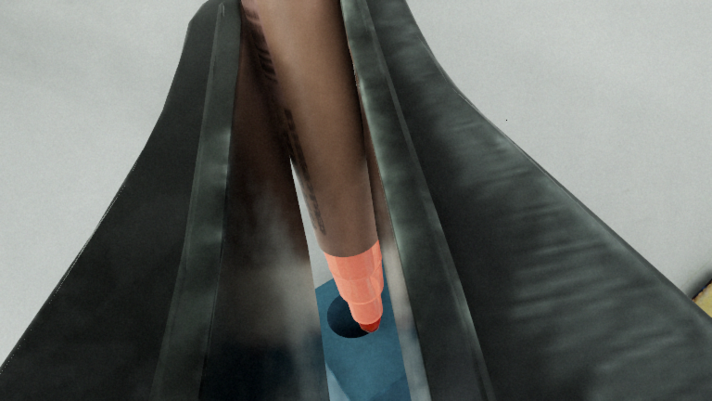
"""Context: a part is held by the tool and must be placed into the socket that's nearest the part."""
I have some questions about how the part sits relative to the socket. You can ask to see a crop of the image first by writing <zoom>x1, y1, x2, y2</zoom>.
<zoom>210, 121, 490, 401</zoom>
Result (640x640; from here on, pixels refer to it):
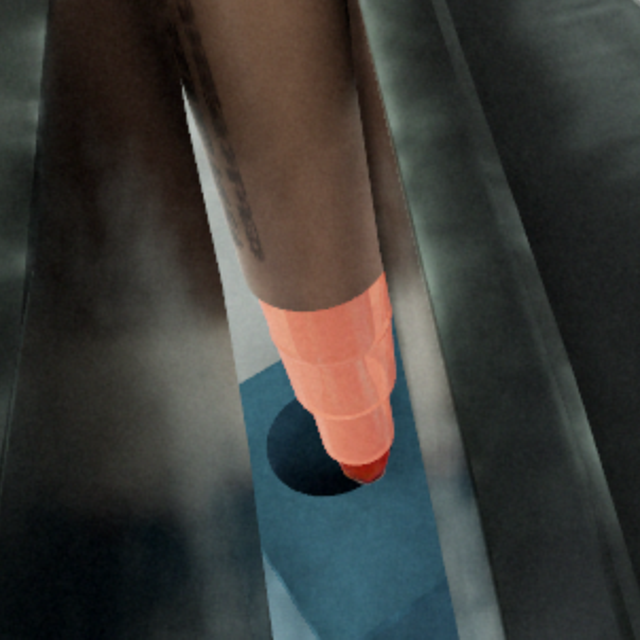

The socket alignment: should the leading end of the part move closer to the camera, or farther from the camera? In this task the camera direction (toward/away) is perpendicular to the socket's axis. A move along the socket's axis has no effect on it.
Farther

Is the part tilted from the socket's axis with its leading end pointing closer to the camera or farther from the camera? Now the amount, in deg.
5 degrees closer

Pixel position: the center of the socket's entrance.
(329, 439)

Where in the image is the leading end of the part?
(370, 476)

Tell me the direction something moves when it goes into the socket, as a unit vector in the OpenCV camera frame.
[0.16, 0.70, 0.70]

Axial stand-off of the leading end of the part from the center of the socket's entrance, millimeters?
3.1 mm

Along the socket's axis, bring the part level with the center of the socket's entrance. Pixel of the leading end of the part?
(375, 495)

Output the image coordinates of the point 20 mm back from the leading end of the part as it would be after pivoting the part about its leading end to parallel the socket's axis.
(334, 336)
